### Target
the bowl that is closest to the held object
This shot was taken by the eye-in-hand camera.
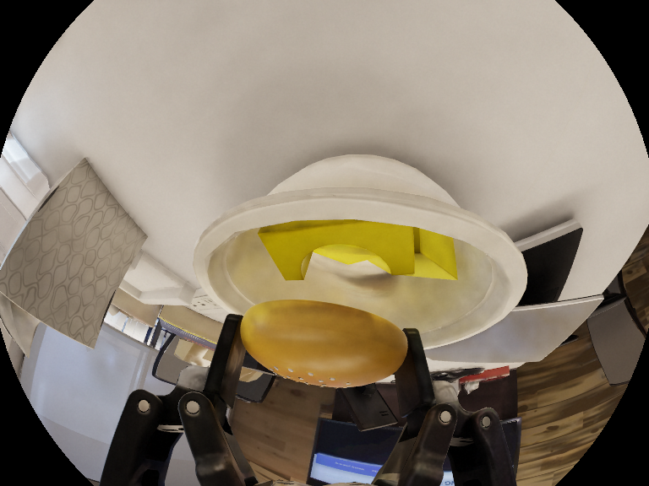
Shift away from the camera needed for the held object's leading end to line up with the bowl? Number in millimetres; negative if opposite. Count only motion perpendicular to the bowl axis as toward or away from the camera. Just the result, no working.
2.8
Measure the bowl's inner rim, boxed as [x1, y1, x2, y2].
[207, 220, 507, 350]
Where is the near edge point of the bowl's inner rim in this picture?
(381, 218)
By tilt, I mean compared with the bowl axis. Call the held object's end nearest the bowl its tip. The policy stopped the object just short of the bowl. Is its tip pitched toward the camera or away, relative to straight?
Its tip is pitched away from the camera.
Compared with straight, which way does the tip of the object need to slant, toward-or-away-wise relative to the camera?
Toward the camera
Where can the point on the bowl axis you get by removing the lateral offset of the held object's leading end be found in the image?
(352, 342)
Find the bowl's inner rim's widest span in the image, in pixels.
301
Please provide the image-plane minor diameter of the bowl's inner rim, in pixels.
129
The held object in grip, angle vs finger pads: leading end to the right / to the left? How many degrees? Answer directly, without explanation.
7° right
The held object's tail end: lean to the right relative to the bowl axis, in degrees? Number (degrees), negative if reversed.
-1
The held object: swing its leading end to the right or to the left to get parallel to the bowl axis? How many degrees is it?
1° left
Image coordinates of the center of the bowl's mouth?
(354, 321)
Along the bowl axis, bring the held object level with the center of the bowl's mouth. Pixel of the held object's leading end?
(327, 316)
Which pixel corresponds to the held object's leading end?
(323, 338)
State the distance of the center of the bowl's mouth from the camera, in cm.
11.2 cm
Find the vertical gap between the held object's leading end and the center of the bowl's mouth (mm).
10.7
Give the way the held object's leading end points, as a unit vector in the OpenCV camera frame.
[0.16, -0.72, 0.68]
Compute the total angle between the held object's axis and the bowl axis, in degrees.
6
